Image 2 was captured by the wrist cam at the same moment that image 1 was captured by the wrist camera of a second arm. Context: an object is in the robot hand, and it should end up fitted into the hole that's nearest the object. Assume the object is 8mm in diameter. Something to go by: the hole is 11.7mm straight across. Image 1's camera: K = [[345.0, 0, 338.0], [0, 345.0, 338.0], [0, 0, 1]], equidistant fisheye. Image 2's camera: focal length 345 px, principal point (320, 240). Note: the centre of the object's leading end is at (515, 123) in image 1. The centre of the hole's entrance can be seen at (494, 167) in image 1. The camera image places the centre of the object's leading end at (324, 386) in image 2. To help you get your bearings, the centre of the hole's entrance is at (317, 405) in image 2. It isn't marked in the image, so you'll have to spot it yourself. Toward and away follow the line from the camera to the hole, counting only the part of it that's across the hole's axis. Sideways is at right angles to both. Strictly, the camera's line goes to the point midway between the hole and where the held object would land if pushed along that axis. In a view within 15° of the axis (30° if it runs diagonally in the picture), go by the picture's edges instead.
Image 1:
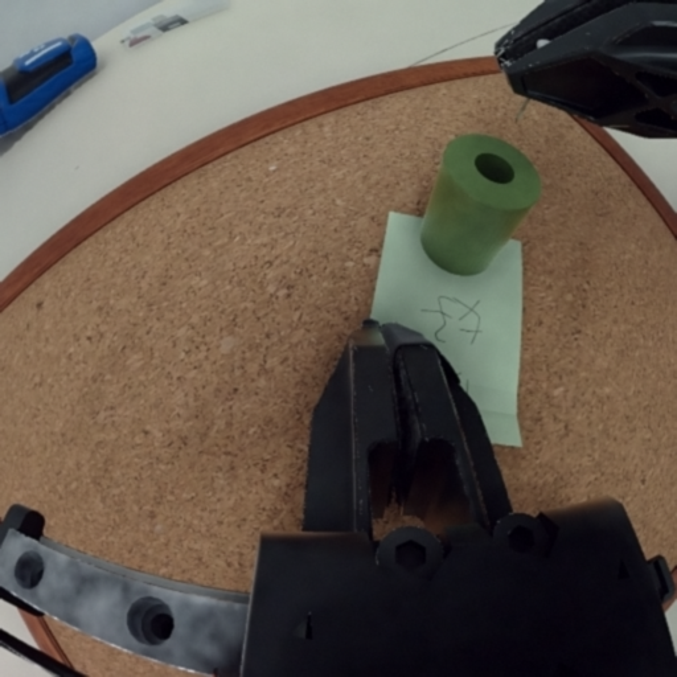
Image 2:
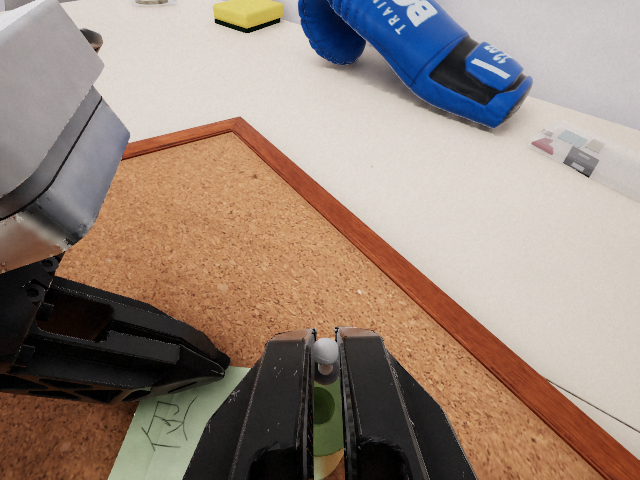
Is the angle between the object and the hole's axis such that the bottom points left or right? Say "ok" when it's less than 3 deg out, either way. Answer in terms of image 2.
Right
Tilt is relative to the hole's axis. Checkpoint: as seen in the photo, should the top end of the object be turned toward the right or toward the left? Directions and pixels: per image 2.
right
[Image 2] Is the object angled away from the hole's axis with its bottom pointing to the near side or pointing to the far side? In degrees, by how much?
Far side, 3 deg
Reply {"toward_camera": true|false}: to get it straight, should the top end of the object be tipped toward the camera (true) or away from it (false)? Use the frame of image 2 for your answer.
{"toward_camera": false}
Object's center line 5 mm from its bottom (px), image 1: (522, 108)
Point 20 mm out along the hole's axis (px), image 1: (520, 112)
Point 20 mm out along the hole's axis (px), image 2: (323, 380)
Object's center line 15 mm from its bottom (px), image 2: (325, 364)
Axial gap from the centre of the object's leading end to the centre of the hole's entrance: 15.9 mm
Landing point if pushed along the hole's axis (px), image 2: (319, 405)
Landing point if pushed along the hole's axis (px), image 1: (495, 166)
